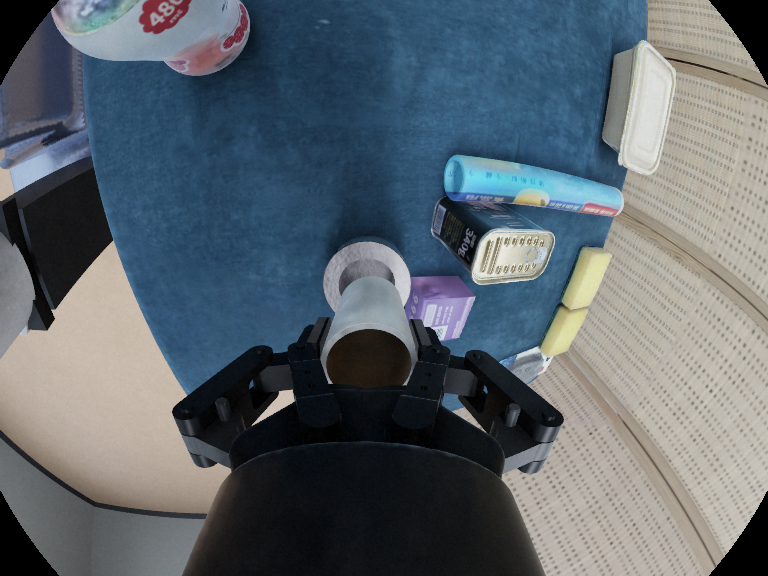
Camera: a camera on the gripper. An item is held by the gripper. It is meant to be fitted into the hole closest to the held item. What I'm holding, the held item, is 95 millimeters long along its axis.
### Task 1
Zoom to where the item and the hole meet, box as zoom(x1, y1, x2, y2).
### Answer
zoom(250, 170, 450, 370)
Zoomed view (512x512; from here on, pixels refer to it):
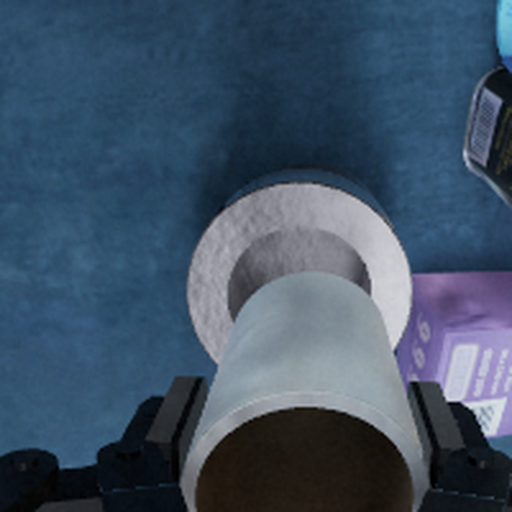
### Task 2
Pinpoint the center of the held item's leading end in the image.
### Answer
(308, 344)
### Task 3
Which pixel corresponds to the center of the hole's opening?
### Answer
(299, 295)
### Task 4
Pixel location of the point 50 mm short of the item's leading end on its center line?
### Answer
(306, 409)
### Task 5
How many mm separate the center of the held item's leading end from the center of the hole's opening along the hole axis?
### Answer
Can't tell exactly at this size: about 32 to 59 mm. A closer look would settle it.
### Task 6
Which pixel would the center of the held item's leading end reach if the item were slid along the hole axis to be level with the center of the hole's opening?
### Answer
(310, 309)
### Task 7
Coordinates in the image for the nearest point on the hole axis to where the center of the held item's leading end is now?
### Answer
(296, 328)
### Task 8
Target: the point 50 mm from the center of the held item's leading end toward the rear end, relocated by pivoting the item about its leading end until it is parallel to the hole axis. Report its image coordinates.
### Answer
(306, 412)
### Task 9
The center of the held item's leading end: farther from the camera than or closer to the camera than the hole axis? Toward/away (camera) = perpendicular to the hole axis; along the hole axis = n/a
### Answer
Farther
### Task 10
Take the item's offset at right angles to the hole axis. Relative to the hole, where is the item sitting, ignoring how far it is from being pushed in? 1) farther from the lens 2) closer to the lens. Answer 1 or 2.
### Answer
1
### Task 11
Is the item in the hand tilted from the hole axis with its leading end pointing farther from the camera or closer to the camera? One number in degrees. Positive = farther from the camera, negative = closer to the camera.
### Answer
+1
